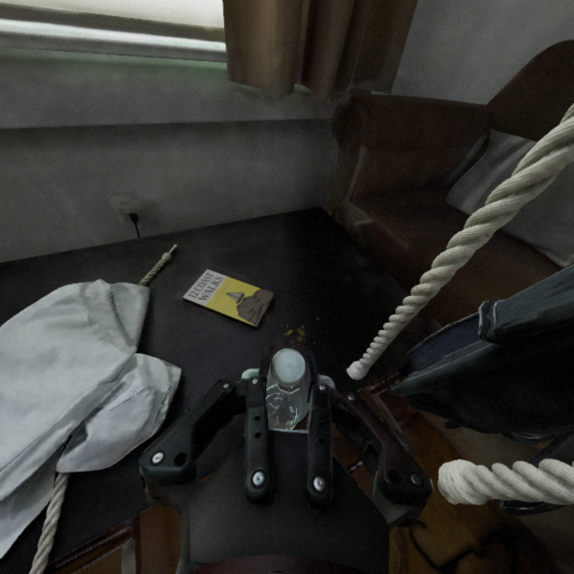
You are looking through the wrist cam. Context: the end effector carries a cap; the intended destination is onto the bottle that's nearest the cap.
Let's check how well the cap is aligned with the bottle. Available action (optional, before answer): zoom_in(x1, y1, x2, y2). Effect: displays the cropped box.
zoom_in(220, 330, 320, 430)
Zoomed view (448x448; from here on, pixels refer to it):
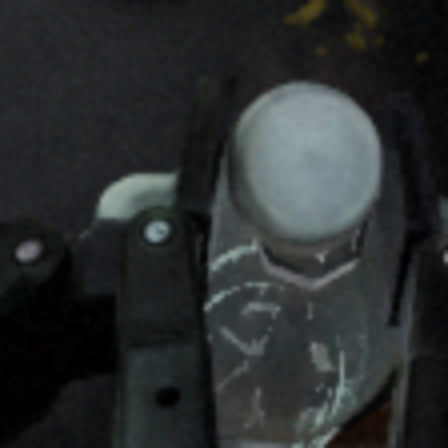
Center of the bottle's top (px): (310, 211)
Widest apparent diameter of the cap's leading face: 158 px
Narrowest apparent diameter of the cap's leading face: 149 px
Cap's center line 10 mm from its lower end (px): (305, 160)
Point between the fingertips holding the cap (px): (306, 121)

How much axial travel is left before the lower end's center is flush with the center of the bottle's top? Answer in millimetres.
Hard to tell at this size: roughly 0 to 11 mm. A closer look would help.

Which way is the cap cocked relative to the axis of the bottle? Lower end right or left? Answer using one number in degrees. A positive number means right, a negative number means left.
1

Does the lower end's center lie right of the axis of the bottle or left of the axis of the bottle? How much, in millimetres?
Left, 3.7 mm

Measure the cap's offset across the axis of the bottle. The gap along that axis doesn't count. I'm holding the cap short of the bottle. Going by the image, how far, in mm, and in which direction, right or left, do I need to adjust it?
3.7 mm, right

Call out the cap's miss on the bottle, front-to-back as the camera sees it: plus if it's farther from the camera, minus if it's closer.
+5.2 mm
